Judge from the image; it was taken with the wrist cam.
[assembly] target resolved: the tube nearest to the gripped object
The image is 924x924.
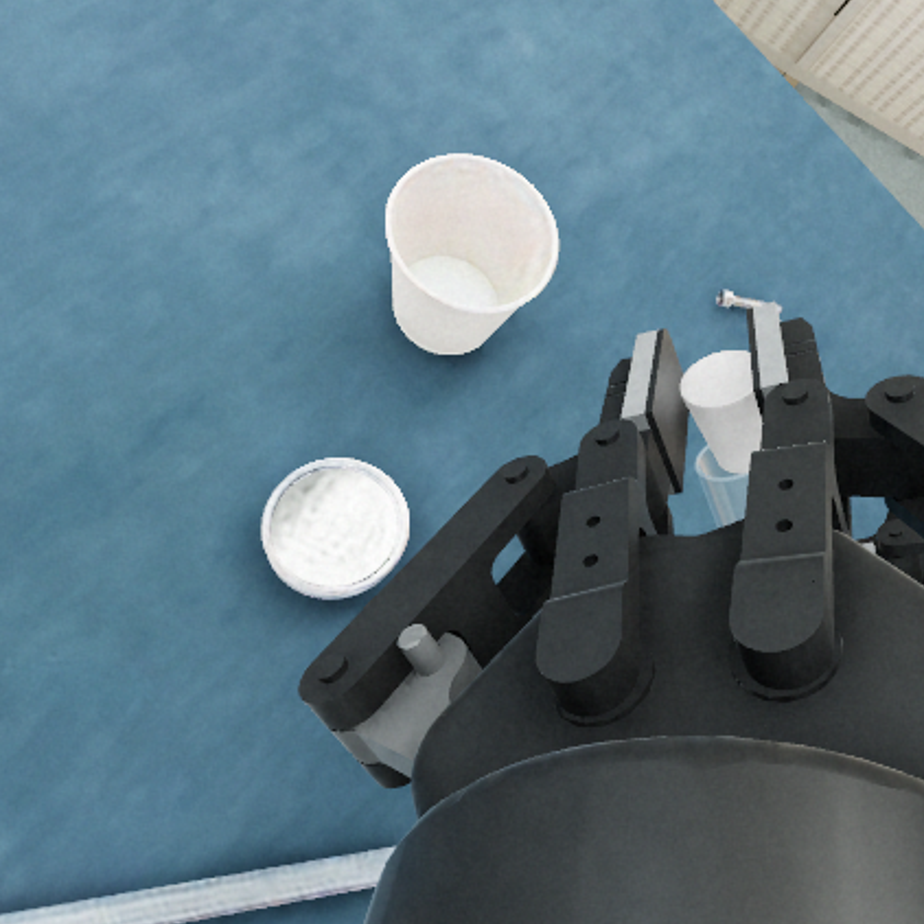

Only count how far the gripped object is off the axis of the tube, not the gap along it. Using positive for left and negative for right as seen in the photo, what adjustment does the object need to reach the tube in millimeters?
+4 mm

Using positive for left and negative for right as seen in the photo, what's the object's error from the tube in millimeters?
-4 mm

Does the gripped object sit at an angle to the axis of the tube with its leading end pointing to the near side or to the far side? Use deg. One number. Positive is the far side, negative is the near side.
9

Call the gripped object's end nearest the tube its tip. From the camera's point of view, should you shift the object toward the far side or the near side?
The far side

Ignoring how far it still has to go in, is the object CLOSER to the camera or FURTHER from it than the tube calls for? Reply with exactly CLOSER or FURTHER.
CLOSER

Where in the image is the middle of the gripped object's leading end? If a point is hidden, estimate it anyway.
[746, 454]

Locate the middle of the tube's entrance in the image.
[731, 454]

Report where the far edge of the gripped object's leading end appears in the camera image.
[740, 435]

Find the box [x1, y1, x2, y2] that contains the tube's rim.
[698, 433, 765, 476]

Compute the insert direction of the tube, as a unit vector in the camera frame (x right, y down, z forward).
[0.31, 0.80, 0.51]

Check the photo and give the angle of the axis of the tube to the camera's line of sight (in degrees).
56

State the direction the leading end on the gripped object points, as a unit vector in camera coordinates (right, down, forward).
[0.29, 0.71, 0.64]

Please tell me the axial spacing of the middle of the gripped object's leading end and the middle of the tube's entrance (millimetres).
4

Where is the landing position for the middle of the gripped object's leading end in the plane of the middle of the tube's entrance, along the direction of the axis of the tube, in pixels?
[750, 466]
